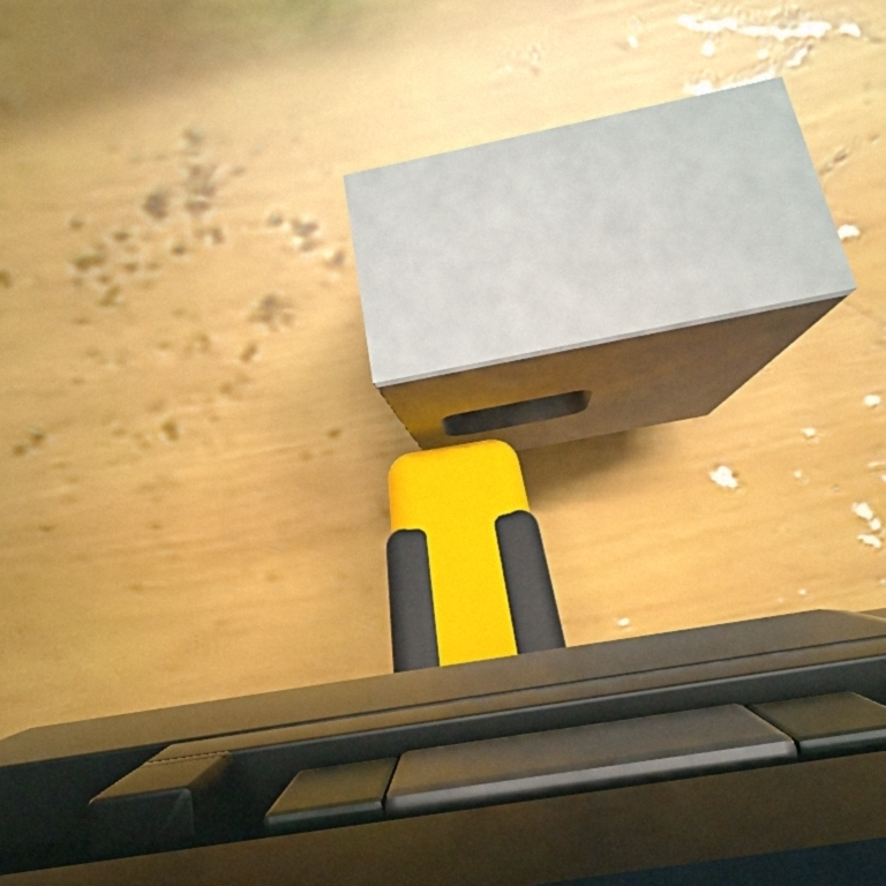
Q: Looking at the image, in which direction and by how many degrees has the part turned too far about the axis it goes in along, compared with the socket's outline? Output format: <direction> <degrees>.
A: clockwise 2.1

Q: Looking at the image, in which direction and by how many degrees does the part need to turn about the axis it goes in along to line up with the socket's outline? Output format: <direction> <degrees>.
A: counterclockwise 2.1

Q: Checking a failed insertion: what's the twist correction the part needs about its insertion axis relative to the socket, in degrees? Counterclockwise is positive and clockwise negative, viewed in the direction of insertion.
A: 2.1°

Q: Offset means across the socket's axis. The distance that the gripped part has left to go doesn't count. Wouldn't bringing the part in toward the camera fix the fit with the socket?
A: Yes

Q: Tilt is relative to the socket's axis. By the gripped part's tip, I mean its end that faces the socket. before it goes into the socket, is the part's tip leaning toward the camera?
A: no

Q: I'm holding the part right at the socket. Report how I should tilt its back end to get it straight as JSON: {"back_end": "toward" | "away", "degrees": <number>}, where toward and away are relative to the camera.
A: {"back_end": "away", "degrees": 22.4}

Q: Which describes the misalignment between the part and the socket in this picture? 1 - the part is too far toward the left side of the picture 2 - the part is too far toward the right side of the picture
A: 1

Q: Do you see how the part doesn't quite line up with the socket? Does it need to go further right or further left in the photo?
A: It needs to go further right.
